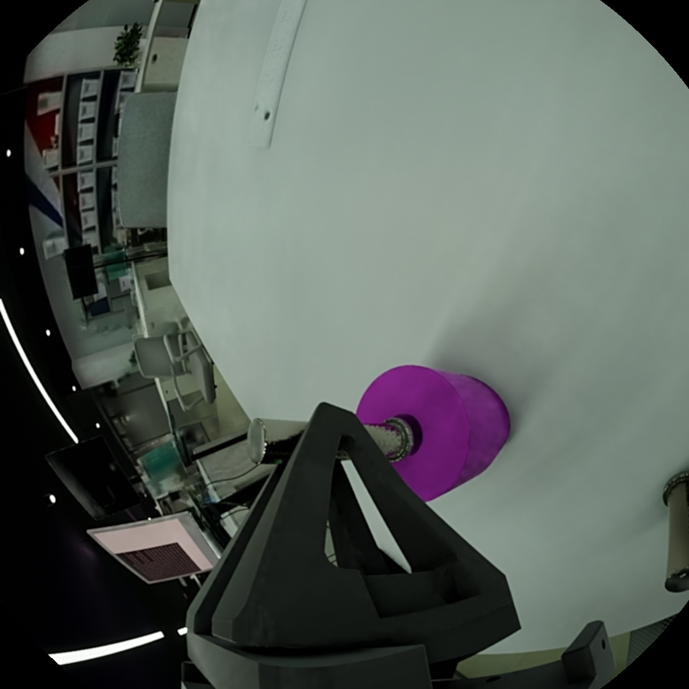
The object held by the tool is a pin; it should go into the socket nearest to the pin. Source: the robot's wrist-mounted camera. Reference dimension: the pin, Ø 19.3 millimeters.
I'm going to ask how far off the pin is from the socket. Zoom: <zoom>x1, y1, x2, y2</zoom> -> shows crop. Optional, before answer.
<zoom>170, 230, 470, 530</zoom>
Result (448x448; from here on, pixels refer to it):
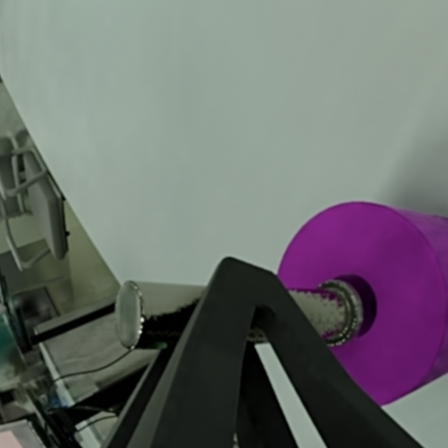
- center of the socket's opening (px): [348, 306]
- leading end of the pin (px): [337, 313]
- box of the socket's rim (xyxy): [321, 273, 376, 339]
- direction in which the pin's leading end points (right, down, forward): [0.76, 0.19, 0.62]
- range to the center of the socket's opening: 15.0 cm
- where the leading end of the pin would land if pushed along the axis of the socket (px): [369, 308]
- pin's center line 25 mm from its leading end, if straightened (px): [278, 319]
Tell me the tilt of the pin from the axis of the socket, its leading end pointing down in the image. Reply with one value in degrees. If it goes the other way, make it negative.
2.6
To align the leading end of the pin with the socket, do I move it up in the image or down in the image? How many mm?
2 mm up
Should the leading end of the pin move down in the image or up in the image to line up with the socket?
up
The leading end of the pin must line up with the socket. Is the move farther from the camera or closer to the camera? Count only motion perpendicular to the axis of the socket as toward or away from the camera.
farther
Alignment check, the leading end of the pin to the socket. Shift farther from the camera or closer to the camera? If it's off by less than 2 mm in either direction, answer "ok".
farther
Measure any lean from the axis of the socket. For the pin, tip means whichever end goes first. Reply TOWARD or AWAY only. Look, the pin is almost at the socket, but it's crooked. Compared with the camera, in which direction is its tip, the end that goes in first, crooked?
TOWARD
